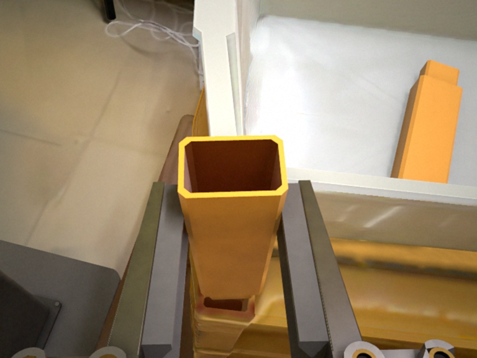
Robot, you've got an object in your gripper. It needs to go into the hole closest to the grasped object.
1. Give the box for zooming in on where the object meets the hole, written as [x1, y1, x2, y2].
[170, 210, 290, 330]
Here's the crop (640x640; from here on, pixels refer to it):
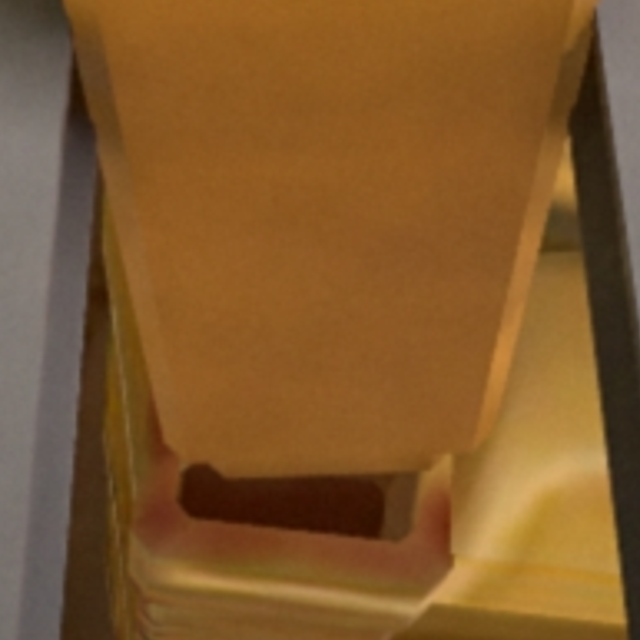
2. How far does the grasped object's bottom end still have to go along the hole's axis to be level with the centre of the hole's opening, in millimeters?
Hard to tell when looking along the axis: probably 0 to 19 mm. A side view would settle it.
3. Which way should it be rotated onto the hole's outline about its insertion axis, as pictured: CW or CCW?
CW
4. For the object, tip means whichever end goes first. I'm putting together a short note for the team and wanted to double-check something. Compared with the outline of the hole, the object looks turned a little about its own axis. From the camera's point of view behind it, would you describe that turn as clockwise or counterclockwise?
Counterclockwise
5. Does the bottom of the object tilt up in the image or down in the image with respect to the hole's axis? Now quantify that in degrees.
0°
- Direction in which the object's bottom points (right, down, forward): [-0.02, 0.48, 0.88]
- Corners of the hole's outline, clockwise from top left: (192, 364), (428, 393), (416, 546), (172, 517)
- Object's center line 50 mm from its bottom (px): (327, 257)
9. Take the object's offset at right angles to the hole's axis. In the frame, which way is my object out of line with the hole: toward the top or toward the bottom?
top
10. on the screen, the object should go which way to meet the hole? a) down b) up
a
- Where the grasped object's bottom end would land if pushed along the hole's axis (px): (321, 416)
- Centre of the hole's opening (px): (302, 454)
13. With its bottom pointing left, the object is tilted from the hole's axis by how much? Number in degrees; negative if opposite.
-5
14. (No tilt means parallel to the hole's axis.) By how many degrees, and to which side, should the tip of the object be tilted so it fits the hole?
5° to the left
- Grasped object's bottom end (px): (326, 402)
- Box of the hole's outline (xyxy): [172, 364, 428, 546]
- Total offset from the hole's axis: 4.8 mm
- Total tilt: 5°
